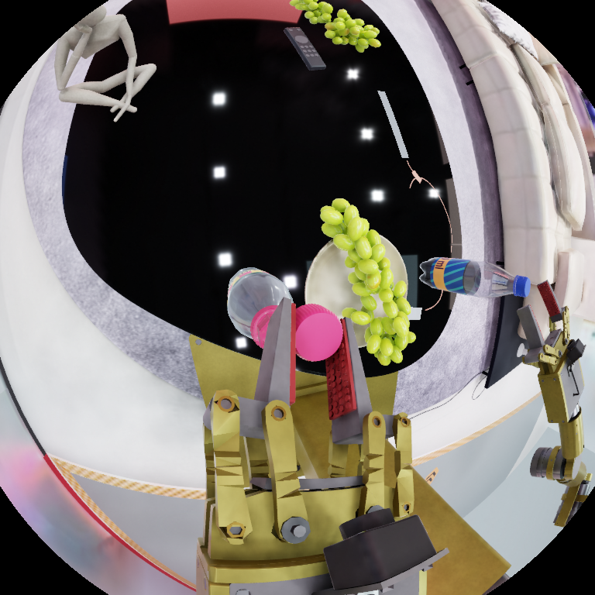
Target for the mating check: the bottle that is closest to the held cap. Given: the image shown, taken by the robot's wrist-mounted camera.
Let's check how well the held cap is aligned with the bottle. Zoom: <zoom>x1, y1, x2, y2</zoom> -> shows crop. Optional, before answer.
<zoom>230, 260, 380, 410</zoom>
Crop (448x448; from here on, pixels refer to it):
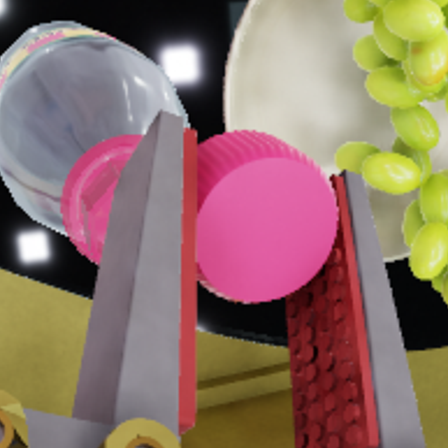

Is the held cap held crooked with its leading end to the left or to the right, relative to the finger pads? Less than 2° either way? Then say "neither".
neither

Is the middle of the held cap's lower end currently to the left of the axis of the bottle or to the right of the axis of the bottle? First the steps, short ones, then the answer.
Leading end at (239, 205), bottle at (146, 228)
Gap along the axis ≈ 9.0 mm
Pushed straight on, it lands at (225, 192)
Its miss has a component of 79.3 px to the right
Scale that way ≈ 4.73 px/mm
Offset = 79.3 / 4.73 = 16.8 mm
=> right

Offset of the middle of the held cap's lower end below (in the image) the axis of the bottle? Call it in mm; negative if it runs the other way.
-6.3
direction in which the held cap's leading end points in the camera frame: [-0.27, -0.18, 0.95]
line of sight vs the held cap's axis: 26°
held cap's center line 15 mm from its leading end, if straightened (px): (266, 229)
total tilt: 0°
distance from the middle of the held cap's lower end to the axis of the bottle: 17.9 mm
